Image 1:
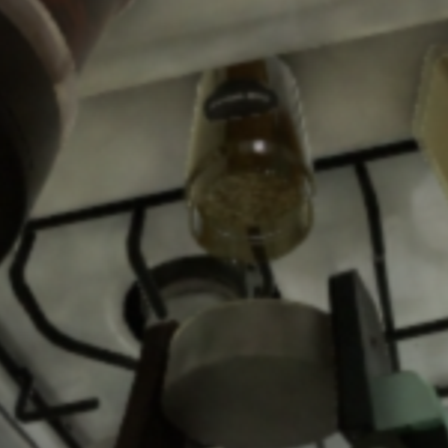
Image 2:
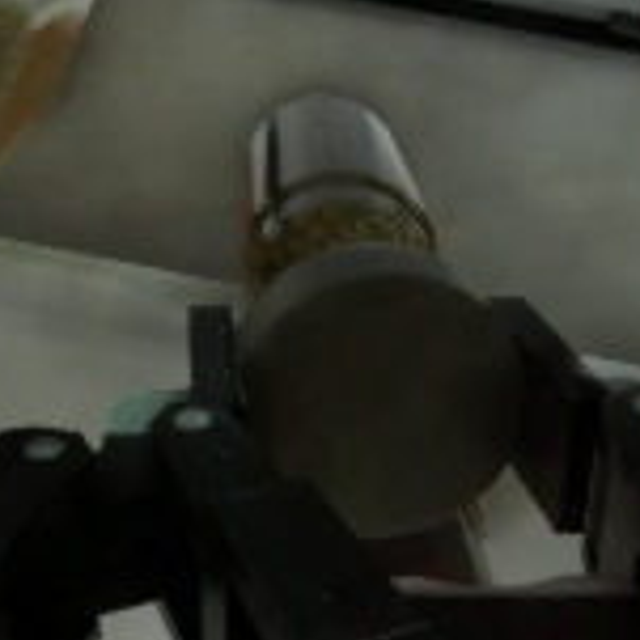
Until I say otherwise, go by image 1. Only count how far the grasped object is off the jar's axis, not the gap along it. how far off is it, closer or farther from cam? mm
farther, 4.4 mm
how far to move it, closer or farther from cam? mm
closer, 4.4 mm
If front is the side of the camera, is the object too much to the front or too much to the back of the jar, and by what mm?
Too much to the back, 4.4 mm.
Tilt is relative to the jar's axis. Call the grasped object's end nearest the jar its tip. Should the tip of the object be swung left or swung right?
It should be swung left.
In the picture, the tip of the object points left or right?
right
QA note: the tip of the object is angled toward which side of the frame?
Right
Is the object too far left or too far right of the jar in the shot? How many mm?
Right, 1.8 mm
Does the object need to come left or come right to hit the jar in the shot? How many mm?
Left, 1.8 mm
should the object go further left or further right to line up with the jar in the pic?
further left
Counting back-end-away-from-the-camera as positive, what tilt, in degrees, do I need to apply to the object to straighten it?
-5 degrees
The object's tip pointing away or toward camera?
toward
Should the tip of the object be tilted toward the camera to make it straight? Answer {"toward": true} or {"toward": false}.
{"toward": false}
